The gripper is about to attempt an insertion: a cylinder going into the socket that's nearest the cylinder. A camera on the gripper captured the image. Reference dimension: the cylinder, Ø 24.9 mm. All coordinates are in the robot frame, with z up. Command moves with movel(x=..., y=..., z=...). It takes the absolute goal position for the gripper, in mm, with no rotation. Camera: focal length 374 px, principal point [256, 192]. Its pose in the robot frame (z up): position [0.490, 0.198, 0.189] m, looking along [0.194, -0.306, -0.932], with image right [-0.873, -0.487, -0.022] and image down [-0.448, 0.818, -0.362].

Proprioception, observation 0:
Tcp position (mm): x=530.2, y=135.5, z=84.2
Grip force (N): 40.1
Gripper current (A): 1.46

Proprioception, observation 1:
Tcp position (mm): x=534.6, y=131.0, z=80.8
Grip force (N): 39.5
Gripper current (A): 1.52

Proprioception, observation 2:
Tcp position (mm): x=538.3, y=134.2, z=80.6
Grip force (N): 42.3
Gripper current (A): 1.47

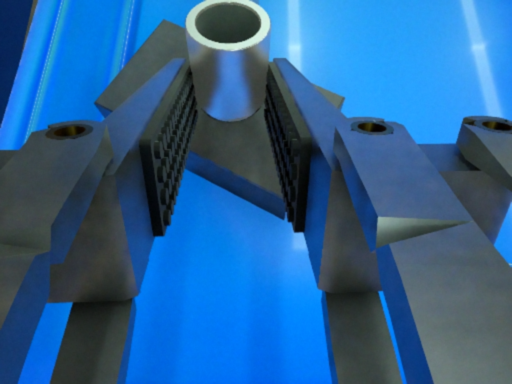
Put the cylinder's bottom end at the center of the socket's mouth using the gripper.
movel(x=545.0, y=124.7, z=68.8)
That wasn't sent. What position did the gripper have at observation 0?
x=530.2, y=135.5, z=84.2
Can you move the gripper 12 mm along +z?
movel(x=538.3, y=134.2, z=92.6)
